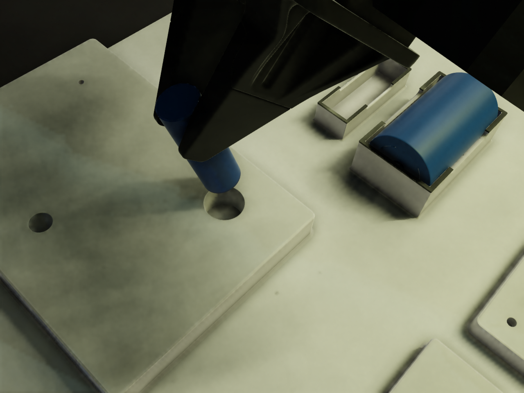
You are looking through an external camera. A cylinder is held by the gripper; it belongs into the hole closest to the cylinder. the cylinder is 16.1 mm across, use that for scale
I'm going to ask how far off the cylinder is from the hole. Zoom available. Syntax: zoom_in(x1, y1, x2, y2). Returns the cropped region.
zoom_in(110, 40, 340, 270)
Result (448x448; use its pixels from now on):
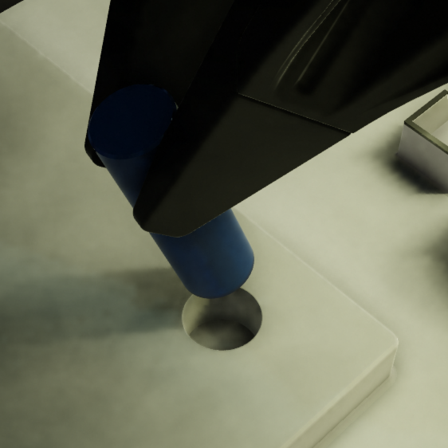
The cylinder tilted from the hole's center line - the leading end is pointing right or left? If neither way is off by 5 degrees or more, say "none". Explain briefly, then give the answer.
Leading end at (217, 266)
30 mm back along its center line: (168, 183)
If it were straight, that would be at (218, 169)
The difference has a component of 49.5 px left
At about 5.41 px/mm, that's 49.5 / 5.41 = 9.1 mm
Its top leans asin(9.1 / 30) = 18° that way, so its leading end points right
Answer: right
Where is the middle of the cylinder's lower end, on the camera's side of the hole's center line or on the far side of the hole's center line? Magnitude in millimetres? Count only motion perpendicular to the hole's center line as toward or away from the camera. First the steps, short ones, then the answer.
Leading end at (217, 266), hole at (222, 316)
Gap along the axis ≈ 9.6 mm
Pushed straight in, it lands at (217, 292)
Its miss has a component of 23.6 px away from the camera
Scale that way ≈ 3.85 px/mm
Offset = 23.6 / 3.85 = 6.1 mm
Answer: far side, 6.1 mm
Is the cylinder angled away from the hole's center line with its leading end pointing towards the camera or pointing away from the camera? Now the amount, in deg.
away, 5 degrees
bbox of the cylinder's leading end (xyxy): [181, 233, 254, 299]
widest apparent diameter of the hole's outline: 79 px
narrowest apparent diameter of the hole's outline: 65 px
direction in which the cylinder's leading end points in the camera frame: [0.24, 0.48, 0.84]
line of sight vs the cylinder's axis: 36 degrees
